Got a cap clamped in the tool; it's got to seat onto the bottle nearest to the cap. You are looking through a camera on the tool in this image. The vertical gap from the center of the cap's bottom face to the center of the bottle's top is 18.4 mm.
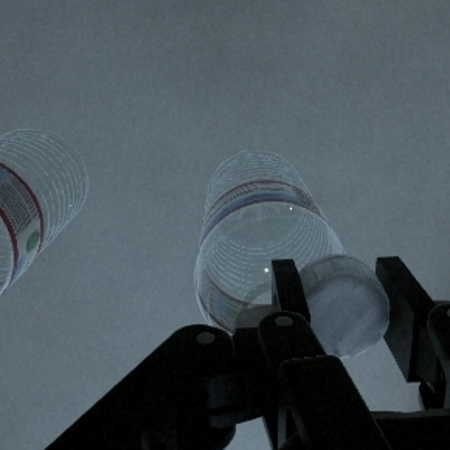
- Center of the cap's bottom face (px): [335, 296]
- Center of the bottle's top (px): [280, 319]
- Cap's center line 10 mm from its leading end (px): [341, 310]
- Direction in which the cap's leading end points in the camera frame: [-0.05, -0.35, 0.93]
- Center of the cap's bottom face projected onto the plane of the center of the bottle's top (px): [325, 273]
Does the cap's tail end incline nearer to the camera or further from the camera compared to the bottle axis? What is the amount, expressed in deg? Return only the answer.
1 degree further
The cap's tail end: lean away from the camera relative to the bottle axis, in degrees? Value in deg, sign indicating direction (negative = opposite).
1
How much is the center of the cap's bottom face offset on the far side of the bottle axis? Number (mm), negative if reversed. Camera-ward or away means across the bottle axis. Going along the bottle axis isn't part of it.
-11.8
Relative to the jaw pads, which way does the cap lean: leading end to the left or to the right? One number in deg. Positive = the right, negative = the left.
0
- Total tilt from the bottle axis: 1 degree
